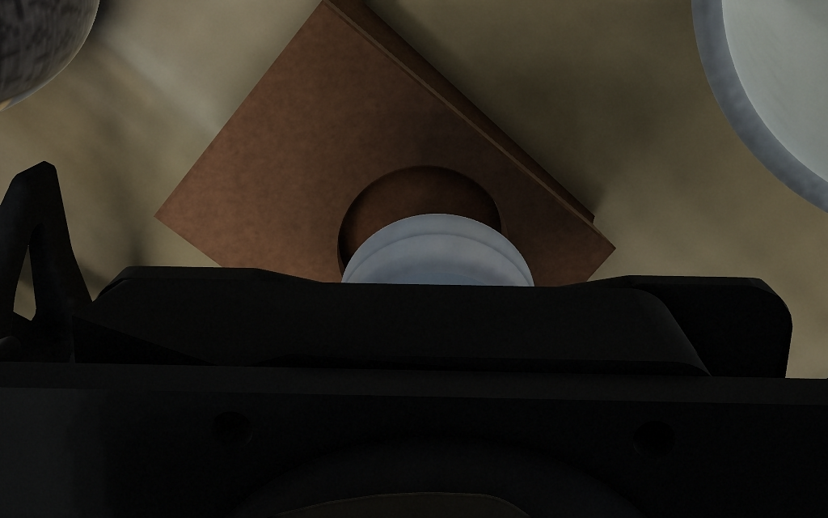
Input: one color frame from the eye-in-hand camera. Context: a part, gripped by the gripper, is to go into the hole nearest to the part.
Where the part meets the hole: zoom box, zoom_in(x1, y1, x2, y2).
zoom_in(290, 80, 640, 430)
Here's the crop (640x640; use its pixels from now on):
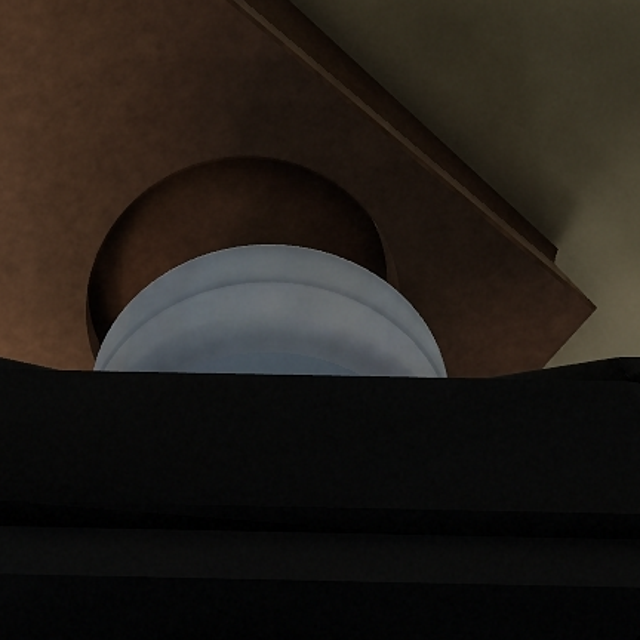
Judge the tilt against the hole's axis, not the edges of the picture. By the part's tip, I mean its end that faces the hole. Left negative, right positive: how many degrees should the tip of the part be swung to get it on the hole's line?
-6.9°
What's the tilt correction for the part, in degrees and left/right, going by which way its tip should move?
6.9° left
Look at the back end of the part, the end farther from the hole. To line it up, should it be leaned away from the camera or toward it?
Toward it
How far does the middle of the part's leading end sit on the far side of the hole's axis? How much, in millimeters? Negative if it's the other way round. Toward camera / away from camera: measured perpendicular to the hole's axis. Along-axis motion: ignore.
0
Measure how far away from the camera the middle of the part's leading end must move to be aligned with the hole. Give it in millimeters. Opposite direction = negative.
0
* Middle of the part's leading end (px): (269, 405)
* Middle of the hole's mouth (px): (243, 311)
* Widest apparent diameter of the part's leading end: 358 px
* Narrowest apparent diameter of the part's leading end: 311 px
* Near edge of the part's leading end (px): (226, 246)
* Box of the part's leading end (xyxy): [90, 242, 447, 553]
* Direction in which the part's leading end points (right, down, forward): [0.02, -0.45, 0.89]
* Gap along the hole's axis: 38 mm
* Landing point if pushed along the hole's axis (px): (246, 313)
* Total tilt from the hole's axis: 11.2°
